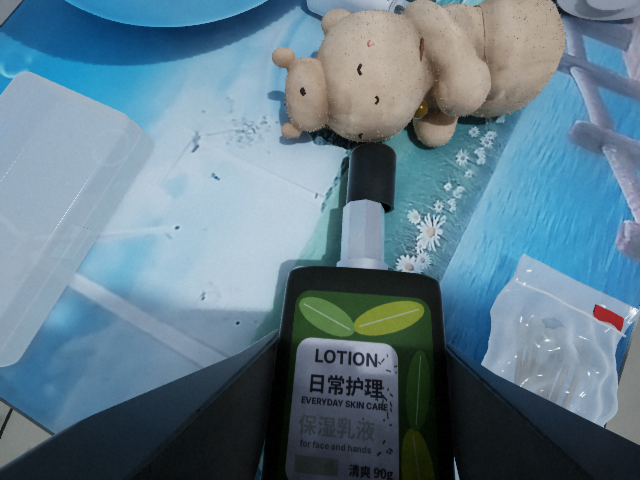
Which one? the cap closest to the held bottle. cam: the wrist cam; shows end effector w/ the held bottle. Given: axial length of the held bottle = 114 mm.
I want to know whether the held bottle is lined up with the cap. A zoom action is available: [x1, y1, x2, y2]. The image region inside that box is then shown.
[260, 170, 450, 360]
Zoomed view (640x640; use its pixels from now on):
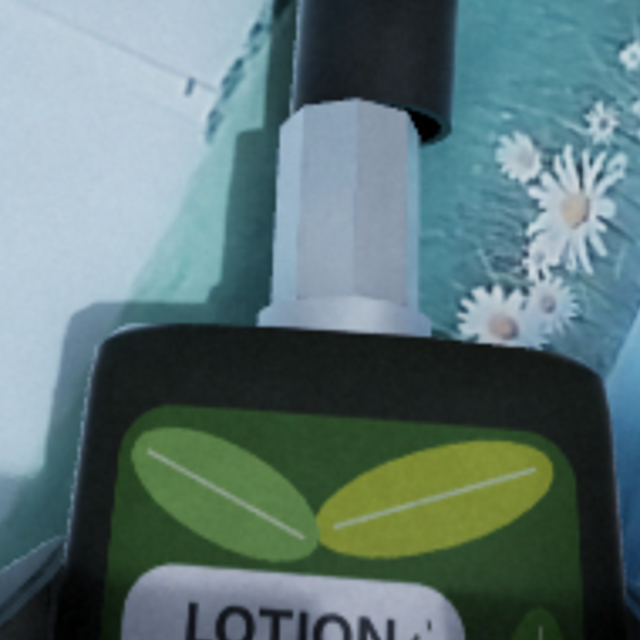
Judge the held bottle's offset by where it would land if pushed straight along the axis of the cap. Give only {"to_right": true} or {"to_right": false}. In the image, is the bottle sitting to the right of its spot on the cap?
{"to_right": false}
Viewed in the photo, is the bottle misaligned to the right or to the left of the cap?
Left
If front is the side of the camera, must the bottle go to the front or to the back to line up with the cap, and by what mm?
To the back, 10 mm.
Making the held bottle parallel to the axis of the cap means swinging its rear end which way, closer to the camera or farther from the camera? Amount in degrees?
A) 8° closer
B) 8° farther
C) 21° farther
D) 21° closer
B
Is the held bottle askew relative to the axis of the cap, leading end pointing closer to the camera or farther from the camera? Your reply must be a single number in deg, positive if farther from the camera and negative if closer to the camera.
8
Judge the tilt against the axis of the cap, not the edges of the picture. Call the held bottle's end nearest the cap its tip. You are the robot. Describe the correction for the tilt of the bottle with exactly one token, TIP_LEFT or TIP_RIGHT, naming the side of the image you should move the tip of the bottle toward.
TIP_RIGHT
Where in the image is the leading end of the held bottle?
(349, 130)
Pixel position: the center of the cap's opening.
(370, 127)
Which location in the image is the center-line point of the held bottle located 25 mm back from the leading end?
(343, 330)
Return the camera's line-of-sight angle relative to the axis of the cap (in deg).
71
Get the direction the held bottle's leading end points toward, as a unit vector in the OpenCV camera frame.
[0.08, -0.94, 0.33]
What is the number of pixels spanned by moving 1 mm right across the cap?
7.7
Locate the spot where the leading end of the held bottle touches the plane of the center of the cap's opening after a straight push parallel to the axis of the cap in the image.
(351, 99)
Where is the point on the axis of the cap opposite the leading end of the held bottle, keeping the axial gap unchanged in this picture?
(368, 157)
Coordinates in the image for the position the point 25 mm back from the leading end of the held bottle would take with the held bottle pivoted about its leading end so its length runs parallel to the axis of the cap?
(336, 335)
